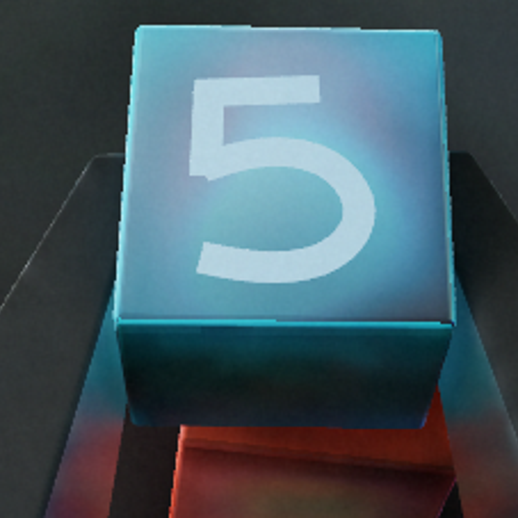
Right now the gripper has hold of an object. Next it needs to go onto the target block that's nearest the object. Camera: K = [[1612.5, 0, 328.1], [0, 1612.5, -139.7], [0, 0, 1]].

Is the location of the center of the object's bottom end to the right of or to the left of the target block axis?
left

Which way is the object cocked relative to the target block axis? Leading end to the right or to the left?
right

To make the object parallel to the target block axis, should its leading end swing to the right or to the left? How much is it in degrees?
left, 3°

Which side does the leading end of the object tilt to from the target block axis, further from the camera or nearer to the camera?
further

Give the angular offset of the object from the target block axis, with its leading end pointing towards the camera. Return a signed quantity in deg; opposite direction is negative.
-7

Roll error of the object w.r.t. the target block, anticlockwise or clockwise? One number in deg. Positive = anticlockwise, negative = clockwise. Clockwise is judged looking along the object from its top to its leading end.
+4

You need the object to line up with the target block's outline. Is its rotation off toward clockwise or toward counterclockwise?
It's off toward counterclockwise.

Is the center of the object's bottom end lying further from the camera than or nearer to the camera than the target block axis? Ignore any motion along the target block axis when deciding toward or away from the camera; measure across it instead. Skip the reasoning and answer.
nearer

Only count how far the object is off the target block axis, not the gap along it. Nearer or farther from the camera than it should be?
nearer

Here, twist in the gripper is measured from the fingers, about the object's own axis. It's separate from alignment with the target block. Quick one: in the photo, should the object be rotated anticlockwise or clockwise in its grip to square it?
It should be rotated anticlockwise in its grip.

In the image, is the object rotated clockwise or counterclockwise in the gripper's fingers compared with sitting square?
clockwise
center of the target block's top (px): x=329, y=326
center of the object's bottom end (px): x=280, y=287
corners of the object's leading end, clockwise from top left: x=149, y=156, x=415, y=161, x=425, y=431, x=130, y=427
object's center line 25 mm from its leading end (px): x=286, y=188
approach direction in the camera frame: [-0.12, 0.66, 0.74]
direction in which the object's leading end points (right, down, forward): [-0.05, 0.59, 0.81]

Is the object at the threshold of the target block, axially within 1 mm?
no
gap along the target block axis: 8.6 mm
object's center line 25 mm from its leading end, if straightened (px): x=306, y=165
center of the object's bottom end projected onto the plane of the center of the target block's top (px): x=272, y=323
